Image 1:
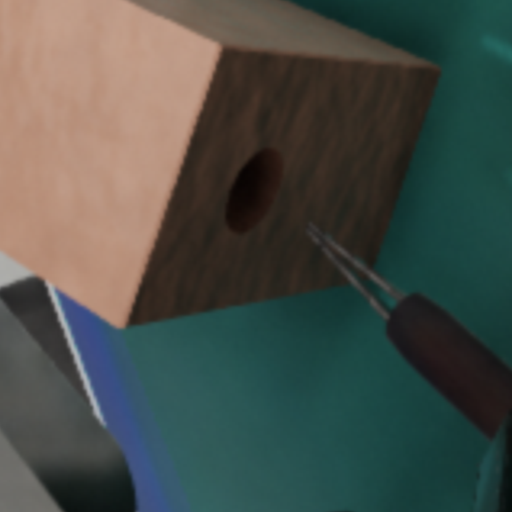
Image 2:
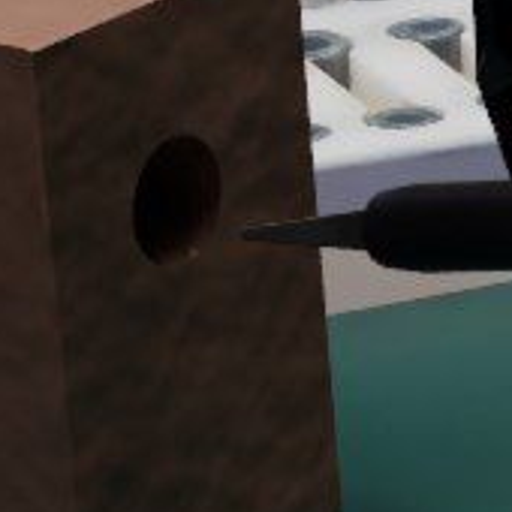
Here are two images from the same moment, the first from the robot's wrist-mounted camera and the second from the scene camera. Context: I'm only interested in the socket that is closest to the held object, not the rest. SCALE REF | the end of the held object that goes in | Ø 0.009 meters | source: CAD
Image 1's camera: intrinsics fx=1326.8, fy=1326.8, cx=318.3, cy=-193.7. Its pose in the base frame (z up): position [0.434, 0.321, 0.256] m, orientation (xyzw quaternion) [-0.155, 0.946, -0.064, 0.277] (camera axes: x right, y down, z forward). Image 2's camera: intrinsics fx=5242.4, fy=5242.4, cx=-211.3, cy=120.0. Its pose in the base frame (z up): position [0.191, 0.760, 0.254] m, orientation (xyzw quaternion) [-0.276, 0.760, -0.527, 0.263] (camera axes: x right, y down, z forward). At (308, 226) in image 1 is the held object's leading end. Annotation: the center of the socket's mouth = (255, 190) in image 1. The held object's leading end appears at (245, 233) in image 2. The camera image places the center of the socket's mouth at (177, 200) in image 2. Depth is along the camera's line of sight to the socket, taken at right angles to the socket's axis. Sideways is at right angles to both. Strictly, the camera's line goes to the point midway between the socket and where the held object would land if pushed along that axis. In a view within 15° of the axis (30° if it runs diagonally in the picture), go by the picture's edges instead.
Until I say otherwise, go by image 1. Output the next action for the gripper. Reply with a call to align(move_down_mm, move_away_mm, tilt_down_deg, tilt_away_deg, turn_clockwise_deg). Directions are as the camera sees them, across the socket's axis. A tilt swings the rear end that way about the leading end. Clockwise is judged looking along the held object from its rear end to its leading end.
align(-0.9, -1.9, -11, 11, 0)
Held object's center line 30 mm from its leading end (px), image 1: (440, 348)
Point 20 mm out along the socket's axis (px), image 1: (358, 246)
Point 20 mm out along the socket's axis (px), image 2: (326, 230)
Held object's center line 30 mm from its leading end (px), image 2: (438, 227)
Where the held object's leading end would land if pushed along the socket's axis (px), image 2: (170, 218)
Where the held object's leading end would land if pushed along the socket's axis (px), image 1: (257, 198)
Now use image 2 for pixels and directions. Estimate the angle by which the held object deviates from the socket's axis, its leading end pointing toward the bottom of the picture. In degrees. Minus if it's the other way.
9
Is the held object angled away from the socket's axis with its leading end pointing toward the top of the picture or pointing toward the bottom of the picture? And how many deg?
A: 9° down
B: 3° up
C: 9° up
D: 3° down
A
